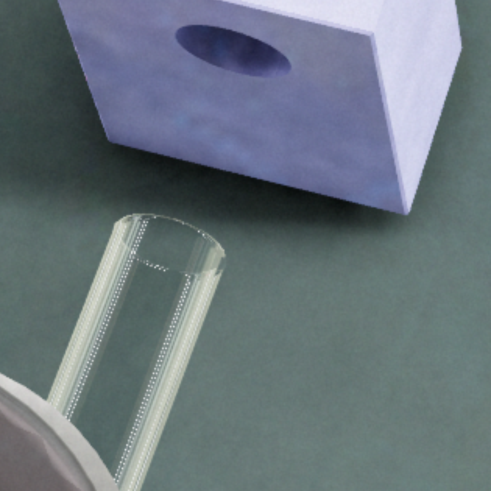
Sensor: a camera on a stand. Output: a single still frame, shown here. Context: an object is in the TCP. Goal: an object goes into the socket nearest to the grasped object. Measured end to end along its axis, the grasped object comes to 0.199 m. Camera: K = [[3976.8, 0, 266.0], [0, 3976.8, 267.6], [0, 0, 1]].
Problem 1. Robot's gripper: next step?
Swing the object's tail end 12.7 degrees to the far side, pivoting on its leading end. Move the object 2.6 mm to the near side. Then guide it straight in.

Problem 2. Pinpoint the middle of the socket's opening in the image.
x=233, y=51

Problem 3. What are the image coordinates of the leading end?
x=170, y=243

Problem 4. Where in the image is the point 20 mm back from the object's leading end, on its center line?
x=134, y=336

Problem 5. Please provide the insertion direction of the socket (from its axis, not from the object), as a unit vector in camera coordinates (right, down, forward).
[0.30, -0.90, 0.32]

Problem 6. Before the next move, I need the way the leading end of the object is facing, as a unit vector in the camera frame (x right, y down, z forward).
[0.29, -0.80, 0.52]

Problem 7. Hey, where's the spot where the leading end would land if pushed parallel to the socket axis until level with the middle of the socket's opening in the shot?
x=233, y=57

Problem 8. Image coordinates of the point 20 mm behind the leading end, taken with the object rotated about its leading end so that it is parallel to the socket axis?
x=135, y=347
